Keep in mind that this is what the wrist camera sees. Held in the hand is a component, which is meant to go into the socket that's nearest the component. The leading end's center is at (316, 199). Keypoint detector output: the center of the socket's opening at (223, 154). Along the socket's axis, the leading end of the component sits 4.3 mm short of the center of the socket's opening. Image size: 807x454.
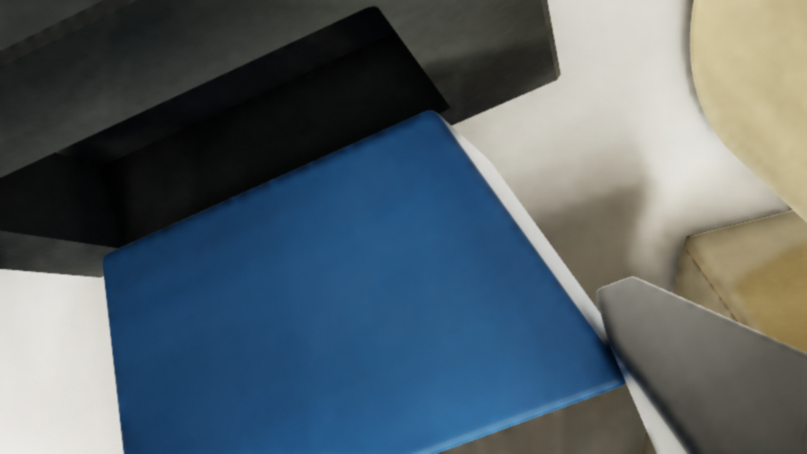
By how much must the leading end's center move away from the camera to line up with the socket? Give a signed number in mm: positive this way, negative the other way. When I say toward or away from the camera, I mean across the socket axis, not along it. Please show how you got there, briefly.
Leading end at (316, 199), socket at (223, 154)
Gap along the axis ≈ 4.3 mm
Pushed straight in, it lands at (304, 165)
Its miss has a component of 35.7 px away from the camera
Scale that way ≈ 2.81 px/mm
Offset = 35.7 / 2.81 = 12.7 mm
So: -12.7
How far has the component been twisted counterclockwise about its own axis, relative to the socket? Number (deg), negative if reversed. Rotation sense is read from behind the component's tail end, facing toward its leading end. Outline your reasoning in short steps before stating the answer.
Across its leading end, its midline runs from (176, 260) to (467, 133)
Matched to the socket, that would run from (174, 260) to (468, 134)
So it's rolled about 2° counterclockwise
So: 2
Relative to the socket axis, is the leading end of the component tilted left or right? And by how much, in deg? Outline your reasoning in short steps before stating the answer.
Leading end at (316, 199)
20 mm back along its center line: (380, 369)
If it were straight, that would be at (379, 370)
The difference has a component of 1.3 px right
At about 9.31 px/mm, that's 1.3 / 9.31 = 0.1 mm
Its tail end leans asin(0.1 / 20) = 0° that way
So: 0 deg
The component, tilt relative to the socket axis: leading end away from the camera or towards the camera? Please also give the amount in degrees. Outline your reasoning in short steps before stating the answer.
Leading end at (316, 199)
20 mm back along its center line: (380, 369)
If it were straight, that would be at (379, 370)
The difference has a component of 0.3 px away from the camera
At about 0.51 px/mm, that's 0.3 / 0.51 = 0.6 mm
Its tail end leans asin(0.6 / 20) = 2° that way, so its leading end points towards the camera
So: Towards, 2 deg
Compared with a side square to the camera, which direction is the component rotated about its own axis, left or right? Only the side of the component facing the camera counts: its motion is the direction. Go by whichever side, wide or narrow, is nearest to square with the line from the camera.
Left
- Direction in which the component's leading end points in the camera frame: [-0.36, -0.92, 0.15]
